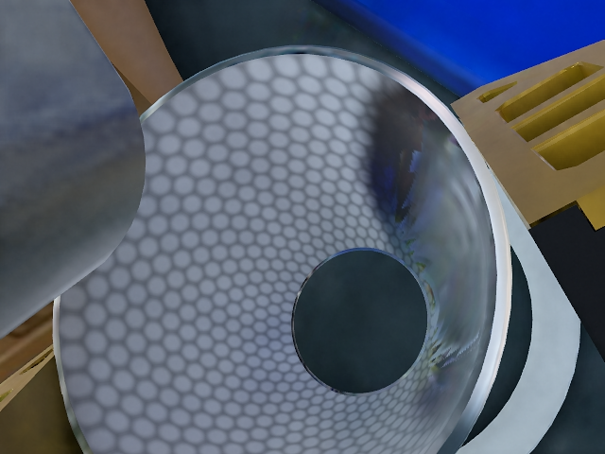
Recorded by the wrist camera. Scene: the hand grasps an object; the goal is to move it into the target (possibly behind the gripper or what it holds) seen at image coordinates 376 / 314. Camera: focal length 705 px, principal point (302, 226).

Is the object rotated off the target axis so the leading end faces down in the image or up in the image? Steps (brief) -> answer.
Leading end at (357, 320)
30 mm back along its center line: (292, 296)
If it were straight, that would be at (302, 269)
The difference has a component of 25.1 px down in the image
At about 5.64 px/mm, that's 25.1 / 5.64 = 4.5 mm
Its rear end leans asin(4.5 / 30) = 9° that way, so its leading end points up in the image
=> up
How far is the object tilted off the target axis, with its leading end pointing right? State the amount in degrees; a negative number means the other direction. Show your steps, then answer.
Leading end at (357, 320)
30 mm back along its center line: (292, 296)
If it were straight, that would be at (302, 269)
The difference has a component of 10.6 px left
At about 5.6 px/mm, that's 10.6 / 5.6 = 1.9 mm
Its rear end leans asin(1.9 / 30) = 4° that way, so its leading end points right
=> 4
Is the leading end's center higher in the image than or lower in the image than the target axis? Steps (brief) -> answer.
Leading end at (357, 320), target at (376, 314)
Gap along the axis ≈ 22.6 mm
Pushed straight in, it lands at (388, 347)
Its miss has a component of 34.4 px down in the image
Scale that way ≈ 4.16 px/mm
Offset = 34.4 / 4.16 = 8.3 mm
=> lower
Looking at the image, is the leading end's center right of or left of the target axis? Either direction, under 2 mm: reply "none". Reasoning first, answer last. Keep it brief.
Leading end at (357, 320), target at (376, 314)
Gap along the axis ≈ 22.6 mm
Pushed straight in, it lands at (388, 347)
Its miss has a component of 10.3 px right
Scale that way ≈ 4.17 px/mm
Offset = 10.3 / 4.17 = 2.5 mm
=> right
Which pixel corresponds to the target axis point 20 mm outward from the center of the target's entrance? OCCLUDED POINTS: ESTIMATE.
(349, 287)
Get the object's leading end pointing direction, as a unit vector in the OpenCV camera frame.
[0.43, 0.24, 0.87]
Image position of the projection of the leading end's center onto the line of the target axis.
(345, 283)
